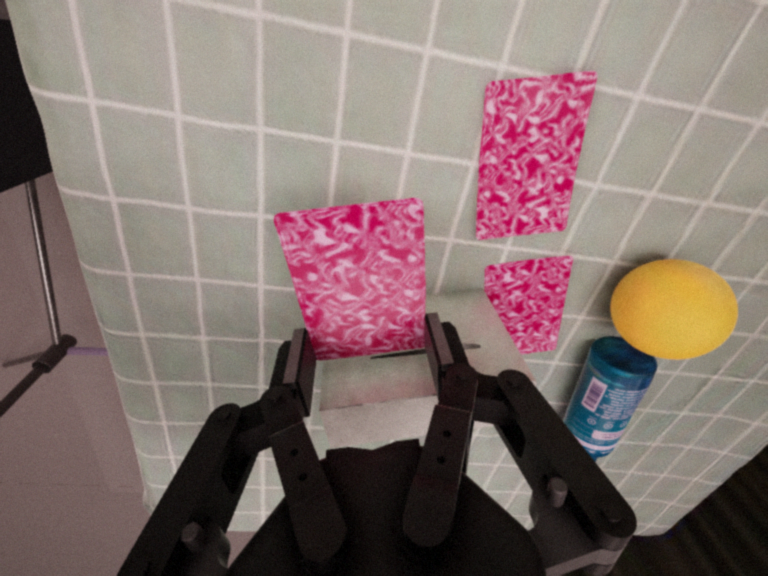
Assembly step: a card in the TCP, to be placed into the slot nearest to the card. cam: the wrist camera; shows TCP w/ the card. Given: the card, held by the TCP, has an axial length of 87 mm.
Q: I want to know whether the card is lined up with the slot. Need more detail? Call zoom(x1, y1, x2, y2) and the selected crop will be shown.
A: zoom(170, 70, 540, 440)
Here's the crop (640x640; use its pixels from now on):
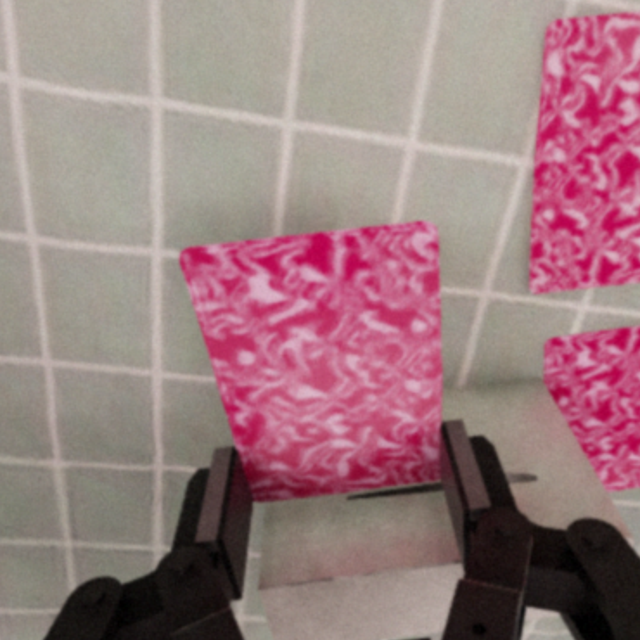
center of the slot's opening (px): [441, 485]
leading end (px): [348, 492]
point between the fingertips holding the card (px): [343, 463]
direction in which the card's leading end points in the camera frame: [0.07, 0.75, 0.65]
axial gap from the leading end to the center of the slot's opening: 11.7 mm
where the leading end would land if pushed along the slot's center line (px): [352, 519]
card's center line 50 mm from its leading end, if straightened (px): [326, 351]
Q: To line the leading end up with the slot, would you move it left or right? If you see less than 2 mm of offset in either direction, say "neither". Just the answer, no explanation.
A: right
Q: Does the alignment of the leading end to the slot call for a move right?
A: yes
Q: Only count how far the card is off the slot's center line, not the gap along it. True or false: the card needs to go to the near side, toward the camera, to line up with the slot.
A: False
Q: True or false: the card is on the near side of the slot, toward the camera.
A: True
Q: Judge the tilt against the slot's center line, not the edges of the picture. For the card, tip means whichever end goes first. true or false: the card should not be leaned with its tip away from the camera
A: true
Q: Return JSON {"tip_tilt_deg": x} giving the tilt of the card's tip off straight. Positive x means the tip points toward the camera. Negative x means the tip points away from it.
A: {"tip_tilt_deg": -7}
